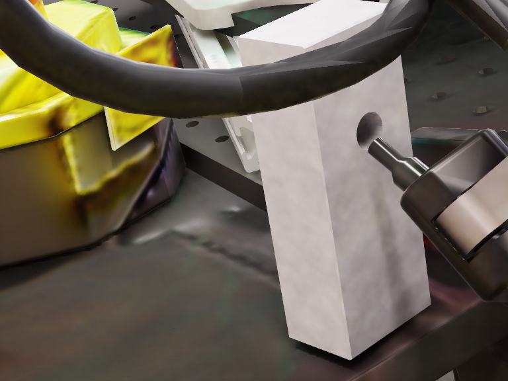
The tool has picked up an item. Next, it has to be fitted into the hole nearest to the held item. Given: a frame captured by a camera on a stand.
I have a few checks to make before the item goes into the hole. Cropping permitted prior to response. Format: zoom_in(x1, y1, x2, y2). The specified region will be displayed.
zoom_in(330, 70, 440, 180)
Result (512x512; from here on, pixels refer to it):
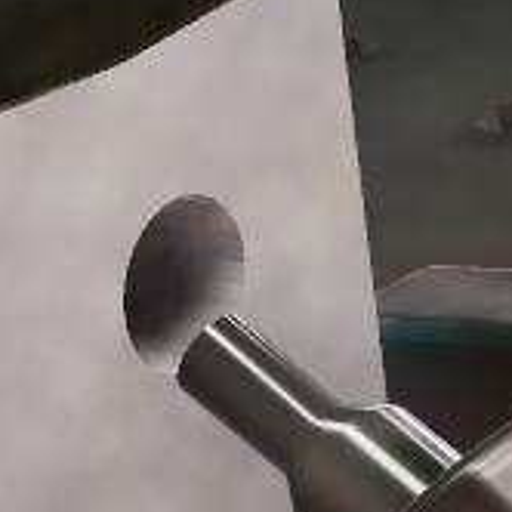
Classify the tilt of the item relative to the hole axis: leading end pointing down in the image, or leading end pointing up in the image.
up
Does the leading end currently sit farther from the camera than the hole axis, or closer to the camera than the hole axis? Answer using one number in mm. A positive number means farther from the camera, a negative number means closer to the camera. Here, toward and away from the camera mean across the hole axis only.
-1.4
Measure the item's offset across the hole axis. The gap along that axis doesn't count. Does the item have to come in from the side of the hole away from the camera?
No
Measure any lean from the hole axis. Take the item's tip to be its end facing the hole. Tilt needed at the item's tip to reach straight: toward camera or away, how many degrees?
Away, 8°
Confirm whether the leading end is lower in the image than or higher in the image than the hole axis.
lower
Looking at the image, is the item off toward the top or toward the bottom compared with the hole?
It's off toward the bottom of the image.
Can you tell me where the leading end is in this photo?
(212, 353)
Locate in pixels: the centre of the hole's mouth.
(184, 284)
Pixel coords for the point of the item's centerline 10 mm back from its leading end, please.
(321, 444)
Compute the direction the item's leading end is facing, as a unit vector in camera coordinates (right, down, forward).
[-0.63, -0.58, 0.52]
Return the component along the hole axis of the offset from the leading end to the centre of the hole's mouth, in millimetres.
4.5 mm
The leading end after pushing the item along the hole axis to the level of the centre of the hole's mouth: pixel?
(158, 342)
